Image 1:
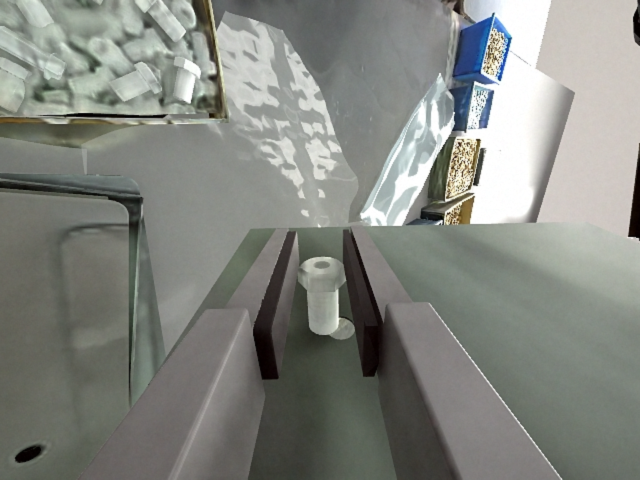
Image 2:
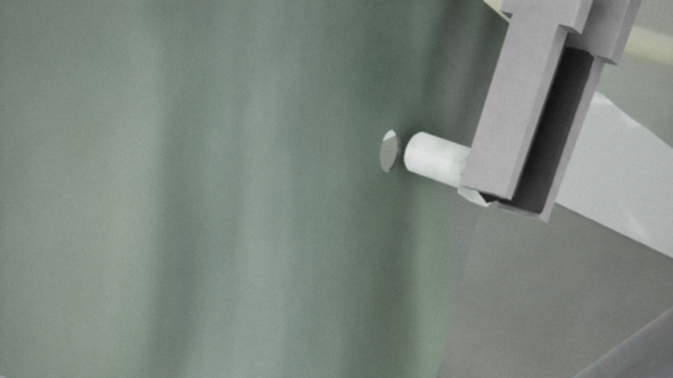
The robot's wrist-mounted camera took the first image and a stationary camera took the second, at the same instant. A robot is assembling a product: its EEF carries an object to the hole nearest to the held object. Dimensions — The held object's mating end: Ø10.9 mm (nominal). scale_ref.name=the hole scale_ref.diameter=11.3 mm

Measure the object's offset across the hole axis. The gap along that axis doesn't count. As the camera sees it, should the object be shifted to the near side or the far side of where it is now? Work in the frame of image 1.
the far side
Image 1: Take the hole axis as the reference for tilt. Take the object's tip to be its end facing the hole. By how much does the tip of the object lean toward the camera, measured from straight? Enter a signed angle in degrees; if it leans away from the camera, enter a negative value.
9°
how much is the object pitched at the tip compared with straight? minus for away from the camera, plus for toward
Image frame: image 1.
+9°
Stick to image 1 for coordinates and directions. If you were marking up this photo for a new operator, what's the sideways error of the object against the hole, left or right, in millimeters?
Left, 6 mm
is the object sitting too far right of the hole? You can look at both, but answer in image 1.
no
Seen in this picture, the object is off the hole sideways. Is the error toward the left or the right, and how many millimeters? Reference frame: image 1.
Toward the left, 6 mm
